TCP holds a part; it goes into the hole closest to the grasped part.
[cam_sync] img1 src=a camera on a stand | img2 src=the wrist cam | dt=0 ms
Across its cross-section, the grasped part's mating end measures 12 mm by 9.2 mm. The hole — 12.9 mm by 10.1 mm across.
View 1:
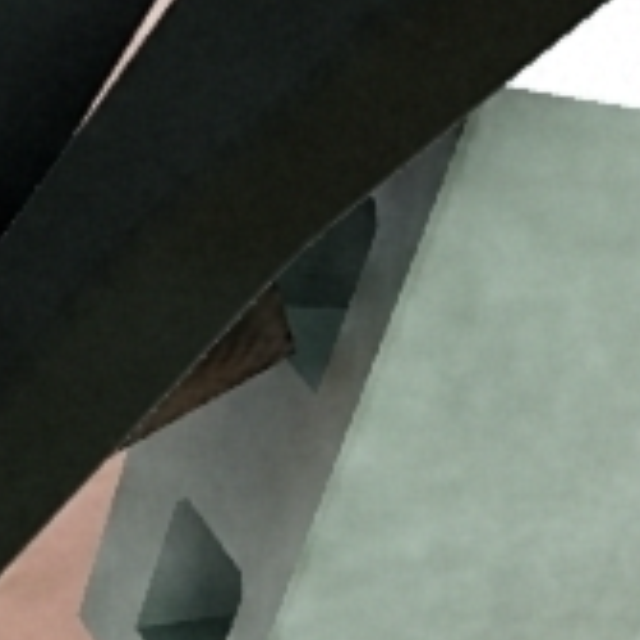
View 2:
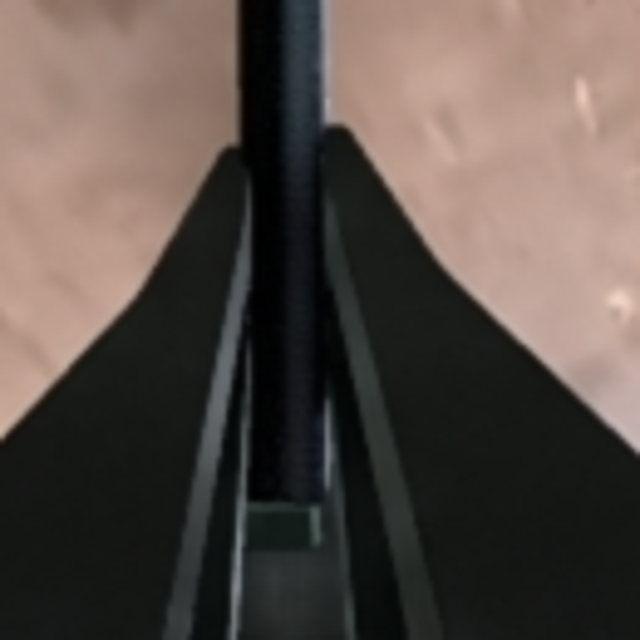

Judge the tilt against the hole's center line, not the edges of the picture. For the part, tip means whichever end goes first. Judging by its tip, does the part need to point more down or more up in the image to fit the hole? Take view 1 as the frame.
down
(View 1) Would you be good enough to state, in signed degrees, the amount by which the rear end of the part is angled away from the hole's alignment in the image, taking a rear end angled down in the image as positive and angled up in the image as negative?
+30°
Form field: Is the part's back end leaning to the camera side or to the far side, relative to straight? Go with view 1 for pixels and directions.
The back end leans 19° to the far side.
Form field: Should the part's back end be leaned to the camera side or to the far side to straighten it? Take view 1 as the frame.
The back end should be leaned 19° to the camera side.
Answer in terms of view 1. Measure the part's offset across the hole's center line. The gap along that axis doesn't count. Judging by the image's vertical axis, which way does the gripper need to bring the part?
Down
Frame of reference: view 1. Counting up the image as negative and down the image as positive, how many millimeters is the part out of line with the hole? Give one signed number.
-0.8 mm
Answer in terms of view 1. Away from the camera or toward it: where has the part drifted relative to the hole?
Away from it
